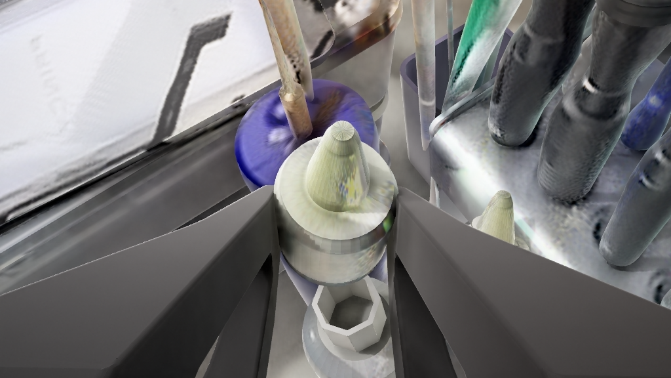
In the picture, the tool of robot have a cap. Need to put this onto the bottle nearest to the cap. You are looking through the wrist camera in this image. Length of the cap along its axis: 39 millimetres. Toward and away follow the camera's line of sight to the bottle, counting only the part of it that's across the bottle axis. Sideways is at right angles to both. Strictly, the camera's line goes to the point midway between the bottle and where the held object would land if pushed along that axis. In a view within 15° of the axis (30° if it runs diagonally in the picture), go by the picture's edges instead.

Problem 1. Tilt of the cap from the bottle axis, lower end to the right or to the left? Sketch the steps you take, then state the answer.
Lower end at [331, 234]
30 mm back along its center line: [335, 159]
If it were straight, that would be at [300, 158]
The difference has a component of 31.8 px to the right
At about 6.21 px/mm, that's 31.8 / 6.21 = 5.1 mm
Its top leans asin(5.1 / 30) = 10° that way, so its lower end points to the left
Answer: left
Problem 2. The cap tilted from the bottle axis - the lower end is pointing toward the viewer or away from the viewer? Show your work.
Lower end at [331, 234]
30 mm back along its center line: [335, 159]
If it were straight, that would be at [300, 158]
The difference has a component of 13.3 px toward the viewer
At about 5.19 px/mm, that's 13.3 / 5.19 = 2.6 mm
Its top leans asin(2.6 / 30) = 5° that way, so its lower end points away from the viewer
Answer: away
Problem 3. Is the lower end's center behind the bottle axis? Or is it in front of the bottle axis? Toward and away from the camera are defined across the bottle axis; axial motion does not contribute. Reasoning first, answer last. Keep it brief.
Lower end at [331, 234], bottle at [345, 301]
Gap along the axis ≈ 36.9 mm
Pushed straight on, it lands at [355, 292]
Its miss has a component of 4.4 px away from the viewer
Scale that way ≈ 3.65 px/mm
Offset = 4.4 / 3.65 = 1.2 mm
Answer: behind
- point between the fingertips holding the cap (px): [334, 214]
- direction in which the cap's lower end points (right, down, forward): [-0.03, 0.47, 0.88]
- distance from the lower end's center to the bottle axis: 3.5 mm
